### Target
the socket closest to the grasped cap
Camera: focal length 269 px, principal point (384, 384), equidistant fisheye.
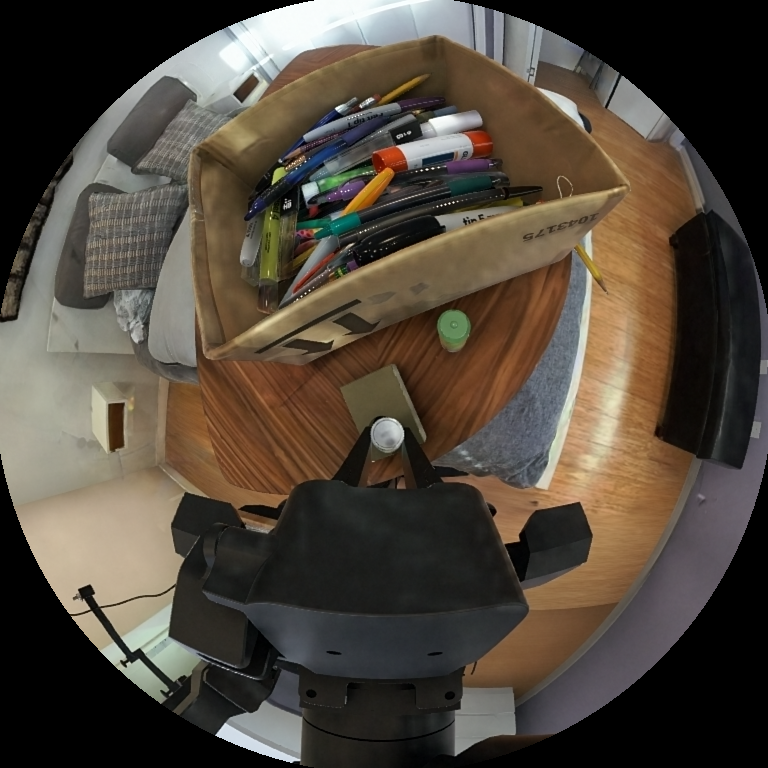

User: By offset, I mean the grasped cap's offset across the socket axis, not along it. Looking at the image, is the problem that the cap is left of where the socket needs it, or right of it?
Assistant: It's right of it.

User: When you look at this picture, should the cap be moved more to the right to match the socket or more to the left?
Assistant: left

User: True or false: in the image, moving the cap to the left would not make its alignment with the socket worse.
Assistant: True

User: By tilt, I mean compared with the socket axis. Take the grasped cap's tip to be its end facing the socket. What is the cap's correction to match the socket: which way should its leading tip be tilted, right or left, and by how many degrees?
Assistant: Right, 12 degrees

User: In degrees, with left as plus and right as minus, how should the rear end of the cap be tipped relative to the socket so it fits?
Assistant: +12°

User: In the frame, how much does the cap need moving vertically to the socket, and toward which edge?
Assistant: 1.8 mm, toward the top edge

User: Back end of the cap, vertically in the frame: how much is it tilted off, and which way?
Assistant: 20°, up

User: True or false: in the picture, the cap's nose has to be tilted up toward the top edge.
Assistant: True

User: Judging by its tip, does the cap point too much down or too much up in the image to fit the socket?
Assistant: down
